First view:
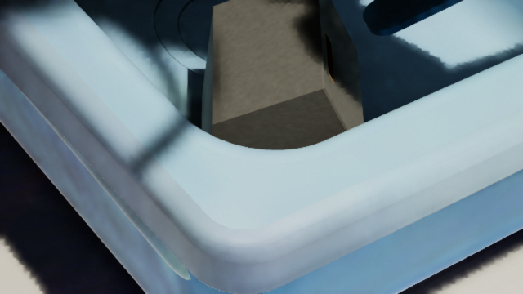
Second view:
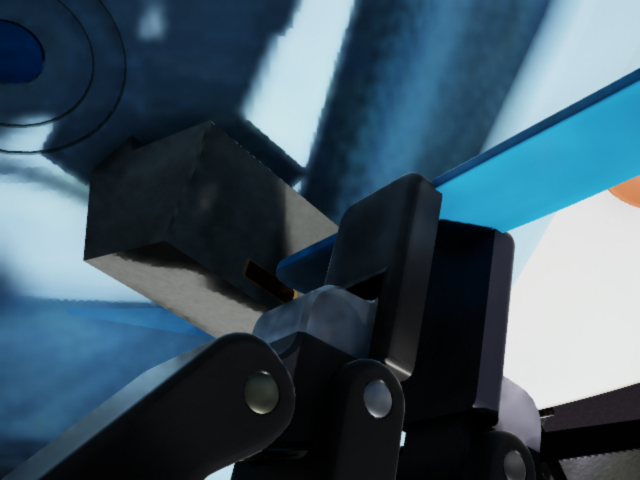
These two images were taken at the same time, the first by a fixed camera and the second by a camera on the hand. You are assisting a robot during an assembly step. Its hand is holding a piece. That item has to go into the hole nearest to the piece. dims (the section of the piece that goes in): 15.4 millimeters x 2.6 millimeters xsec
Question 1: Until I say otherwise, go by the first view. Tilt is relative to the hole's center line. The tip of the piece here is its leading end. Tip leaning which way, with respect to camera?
Toward the camera.
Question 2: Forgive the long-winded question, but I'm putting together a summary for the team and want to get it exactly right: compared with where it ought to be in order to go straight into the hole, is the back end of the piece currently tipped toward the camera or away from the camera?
Away
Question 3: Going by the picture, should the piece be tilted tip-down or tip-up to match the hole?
tip-up
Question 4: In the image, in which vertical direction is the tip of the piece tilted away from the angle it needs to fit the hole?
Down
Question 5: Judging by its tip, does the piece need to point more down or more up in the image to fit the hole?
up
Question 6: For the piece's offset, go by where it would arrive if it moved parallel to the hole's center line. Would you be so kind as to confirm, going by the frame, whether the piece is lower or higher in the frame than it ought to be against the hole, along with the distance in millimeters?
Higher, 5.4 mm
